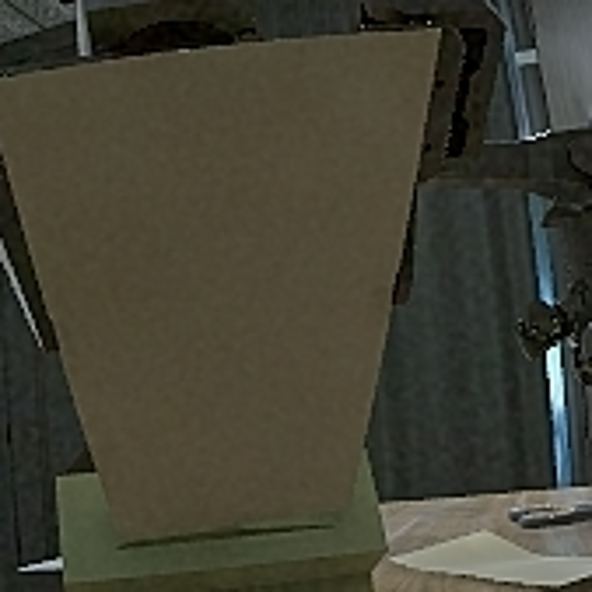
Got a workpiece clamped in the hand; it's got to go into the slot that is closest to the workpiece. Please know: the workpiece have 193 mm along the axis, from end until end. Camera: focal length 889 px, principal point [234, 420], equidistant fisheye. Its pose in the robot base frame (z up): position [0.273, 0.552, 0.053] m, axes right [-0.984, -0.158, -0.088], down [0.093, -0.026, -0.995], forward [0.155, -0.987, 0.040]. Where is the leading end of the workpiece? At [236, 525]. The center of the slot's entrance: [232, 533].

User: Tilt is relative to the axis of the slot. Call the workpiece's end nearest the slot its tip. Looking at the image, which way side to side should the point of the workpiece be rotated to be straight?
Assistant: Left

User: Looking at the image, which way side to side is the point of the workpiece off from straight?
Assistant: Right

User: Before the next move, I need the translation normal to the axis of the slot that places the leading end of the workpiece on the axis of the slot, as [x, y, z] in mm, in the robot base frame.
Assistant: [0.1, -0.3, 0.7]

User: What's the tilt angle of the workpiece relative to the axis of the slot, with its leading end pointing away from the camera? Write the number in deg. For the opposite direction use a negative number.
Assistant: -1

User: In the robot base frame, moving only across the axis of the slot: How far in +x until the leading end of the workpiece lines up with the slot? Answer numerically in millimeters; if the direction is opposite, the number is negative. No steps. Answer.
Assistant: 0.1
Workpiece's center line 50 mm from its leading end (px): [233, 455]
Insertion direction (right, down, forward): [-0.11, 0.47, 0.87]
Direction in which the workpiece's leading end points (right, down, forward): [0.02, 0.52, 0.85]
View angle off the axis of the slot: 22 degrees

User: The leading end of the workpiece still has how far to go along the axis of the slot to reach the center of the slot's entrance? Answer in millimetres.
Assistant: Unclear at this size: about 0 to 31 mm. A closer look would help.
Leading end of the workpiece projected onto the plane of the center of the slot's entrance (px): [232, 535]
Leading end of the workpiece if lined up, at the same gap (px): [235, 523]
